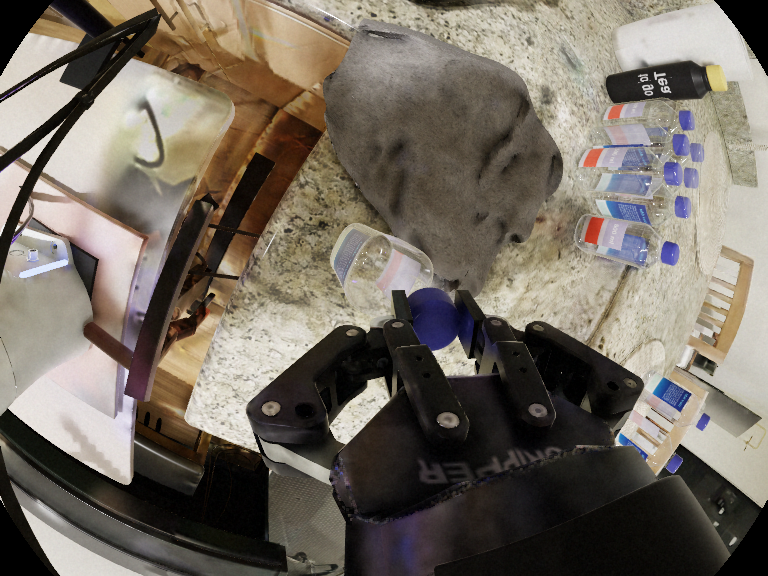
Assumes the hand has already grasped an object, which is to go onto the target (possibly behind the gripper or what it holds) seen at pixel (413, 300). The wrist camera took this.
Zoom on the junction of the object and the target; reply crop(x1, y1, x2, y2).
crop(350, 240, 470, 360)
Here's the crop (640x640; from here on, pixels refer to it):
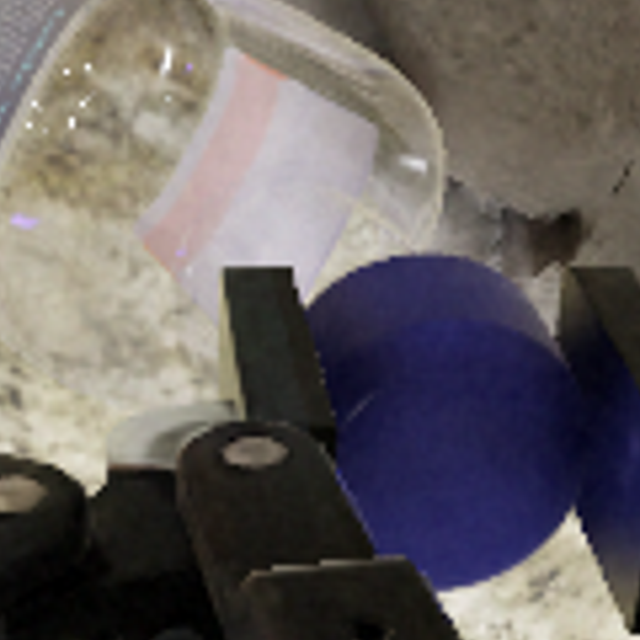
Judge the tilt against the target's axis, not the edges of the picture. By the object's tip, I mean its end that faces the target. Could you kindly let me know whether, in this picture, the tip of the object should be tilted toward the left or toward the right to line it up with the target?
The tip should be tilted toward the left.
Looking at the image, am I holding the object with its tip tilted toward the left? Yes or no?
No
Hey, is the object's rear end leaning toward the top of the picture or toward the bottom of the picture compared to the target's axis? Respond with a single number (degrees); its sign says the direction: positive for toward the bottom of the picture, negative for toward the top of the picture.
+5
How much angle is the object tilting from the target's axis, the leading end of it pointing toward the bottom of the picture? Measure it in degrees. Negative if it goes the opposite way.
-5
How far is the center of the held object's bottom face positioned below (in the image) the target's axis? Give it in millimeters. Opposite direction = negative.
+2.6
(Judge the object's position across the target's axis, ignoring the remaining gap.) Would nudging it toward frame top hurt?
No
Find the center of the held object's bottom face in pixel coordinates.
[413, 386]
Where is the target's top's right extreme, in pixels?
[440, 315]
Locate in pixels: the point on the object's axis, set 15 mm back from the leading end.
[439, 454]
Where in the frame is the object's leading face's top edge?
[423, 251]
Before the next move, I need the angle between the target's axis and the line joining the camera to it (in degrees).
28 deg
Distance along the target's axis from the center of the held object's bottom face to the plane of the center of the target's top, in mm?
13.9 mm
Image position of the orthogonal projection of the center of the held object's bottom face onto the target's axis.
[382, 366]
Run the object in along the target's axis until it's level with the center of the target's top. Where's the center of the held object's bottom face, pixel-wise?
[366, 343]
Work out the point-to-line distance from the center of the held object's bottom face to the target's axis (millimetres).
4.5 mm
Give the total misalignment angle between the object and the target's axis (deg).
14 deg
